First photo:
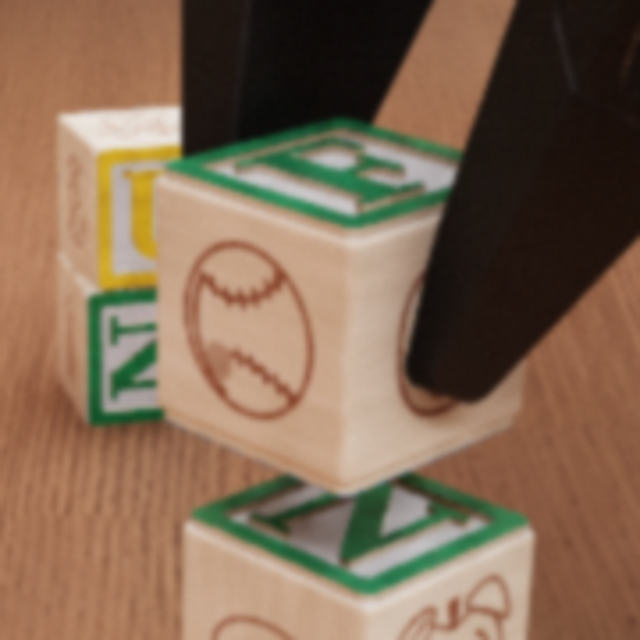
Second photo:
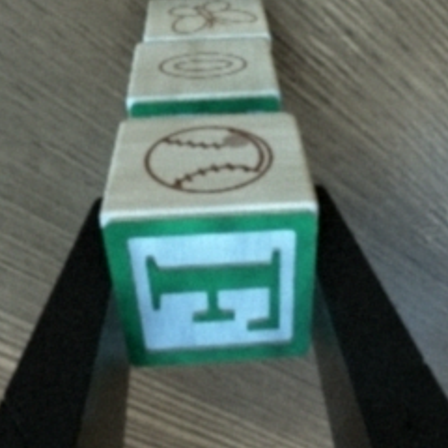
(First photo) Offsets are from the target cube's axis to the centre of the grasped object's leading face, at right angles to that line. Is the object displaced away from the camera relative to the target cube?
No

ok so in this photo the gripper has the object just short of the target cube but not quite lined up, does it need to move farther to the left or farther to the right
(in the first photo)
farther to the right

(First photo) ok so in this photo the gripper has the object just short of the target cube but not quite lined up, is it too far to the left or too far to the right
too far to the left

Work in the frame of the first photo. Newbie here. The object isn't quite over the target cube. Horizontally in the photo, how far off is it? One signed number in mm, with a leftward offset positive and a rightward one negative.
+3 mm

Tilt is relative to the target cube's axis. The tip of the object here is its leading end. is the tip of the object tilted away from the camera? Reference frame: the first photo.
yes

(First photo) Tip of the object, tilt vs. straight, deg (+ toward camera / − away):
-2°
